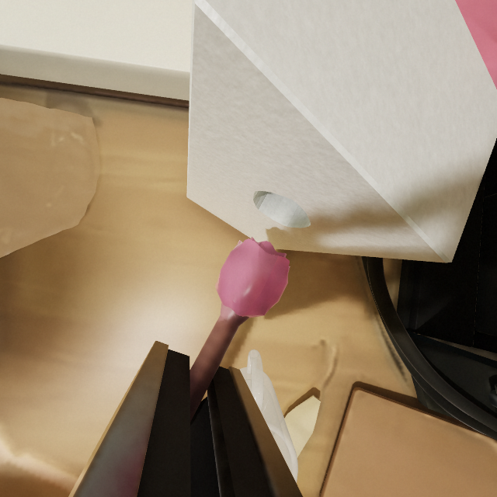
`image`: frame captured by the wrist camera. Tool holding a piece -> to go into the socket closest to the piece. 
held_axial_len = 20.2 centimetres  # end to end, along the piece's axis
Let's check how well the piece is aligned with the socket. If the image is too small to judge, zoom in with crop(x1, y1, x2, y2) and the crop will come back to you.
crop(130, 140, 420, 430)
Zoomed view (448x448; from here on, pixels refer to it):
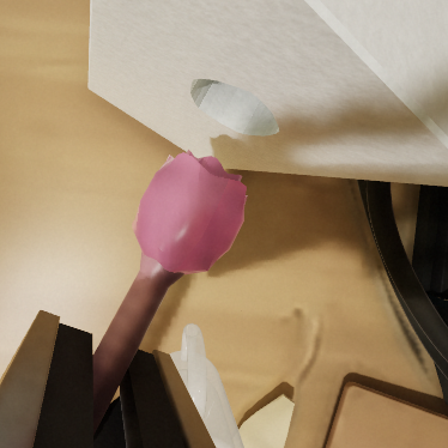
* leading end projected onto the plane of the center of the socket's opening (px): (240, 115)
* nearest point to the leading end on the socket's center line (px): (205, 159)
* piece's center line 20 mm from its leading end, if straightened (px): (168, 250)
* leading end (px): (214, 164)
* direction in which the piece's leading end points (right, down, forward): [0.47, -0.87, 0.13]
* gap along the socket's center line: 12 mm
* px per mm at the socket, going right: 4.6
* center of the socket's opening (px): (231, 110)
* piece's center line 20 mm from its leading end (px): (168, 250)
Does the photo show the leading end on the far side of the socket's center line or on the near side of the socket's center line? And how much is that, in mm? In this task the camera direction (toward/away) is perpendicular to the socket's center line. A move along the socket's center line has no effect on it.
0 mm
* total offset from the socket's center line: 2 mm
